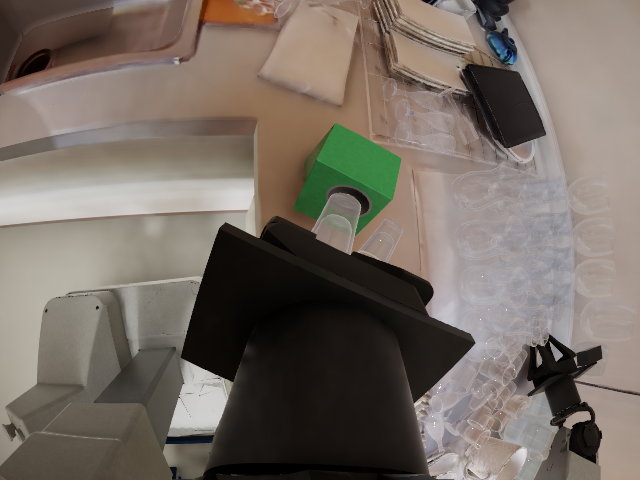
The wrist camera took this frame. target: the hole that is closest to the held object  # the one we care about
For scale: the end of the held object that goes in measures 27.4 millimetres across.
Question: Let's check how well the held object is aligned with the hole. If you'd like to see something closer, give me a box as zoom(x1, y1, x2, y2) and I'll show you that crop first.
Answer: zoom(290, 170, 400, 280)
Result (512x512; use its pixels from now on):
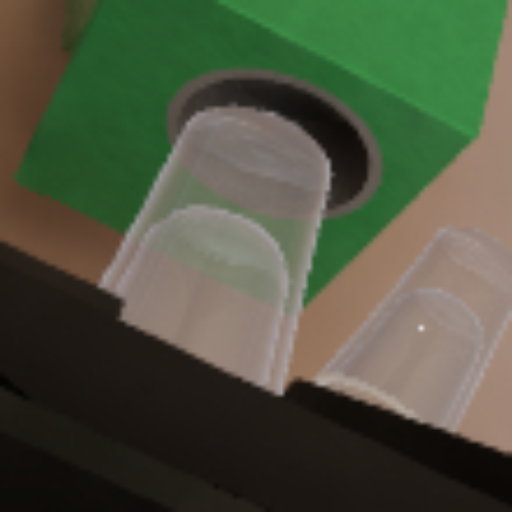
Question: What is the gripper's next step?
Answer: Tilt the held object's tail end 4 degrees towards the camera, pivoting on its leading end. Move the held object 1.9 mm right. Then slide it straight in.
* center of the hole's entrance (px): (272, 148)
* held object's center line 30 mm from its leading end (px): (198, 311)
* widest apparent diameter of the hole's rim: 198 px
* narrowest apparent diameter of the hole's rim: 123 px
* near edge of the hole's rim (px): (295, 86)
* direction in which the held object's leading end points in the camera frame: [0.34, -0.84, 0.43]
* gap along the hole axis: 2.2 mm
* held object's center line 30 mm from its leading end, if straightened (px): (202, 305)
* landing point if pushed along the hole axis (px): (261, 142)
